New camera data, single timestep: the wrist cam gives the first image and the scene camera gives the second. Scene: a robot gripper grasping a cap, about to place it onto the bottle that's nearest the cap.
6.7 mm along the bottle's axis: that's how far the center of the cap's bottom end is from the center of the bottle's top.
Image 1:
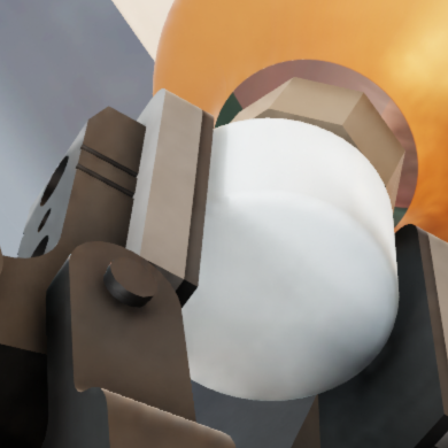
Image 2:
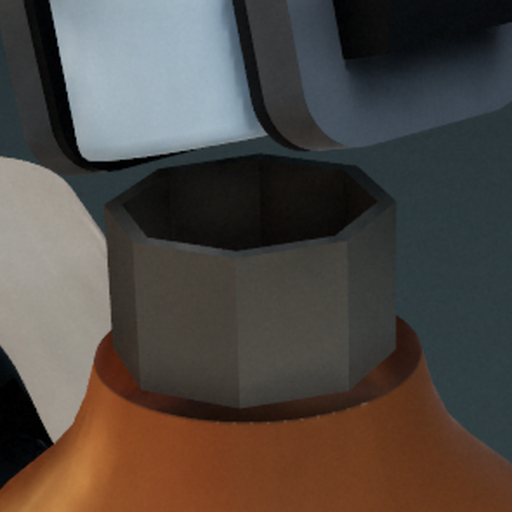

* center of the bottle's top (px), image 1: [291, 200]
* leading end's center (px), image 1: [270, 218]
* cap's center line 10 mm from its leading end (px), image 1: [268, 267]
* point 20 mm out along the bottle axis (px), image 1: [247, 264]
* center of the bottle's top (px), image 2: [248, 202]
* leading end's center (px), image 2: [257, 127]
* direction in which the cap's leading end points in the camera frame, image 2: [0.20, 0.96, 0.19]
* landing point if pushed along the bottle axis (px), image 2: [259, 203]
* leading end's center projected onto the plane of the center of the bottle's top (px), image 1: [283, 198]
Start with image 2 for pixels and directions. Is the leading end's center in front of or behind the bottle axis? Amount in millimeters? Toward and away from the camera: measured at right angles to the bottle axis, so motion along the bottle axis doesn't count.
0.4 mm in front
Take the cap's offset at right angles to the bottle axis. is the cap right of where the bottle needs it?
yes
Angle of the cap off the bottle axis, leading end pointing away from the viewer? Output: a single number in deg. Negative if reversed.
-16
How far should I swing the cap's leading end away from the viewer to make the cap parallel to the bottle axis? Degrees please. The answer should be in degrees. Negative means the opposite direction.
16
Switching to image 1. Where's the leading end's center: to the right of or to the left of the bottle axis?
left
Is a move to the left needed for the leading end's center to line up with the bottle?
no
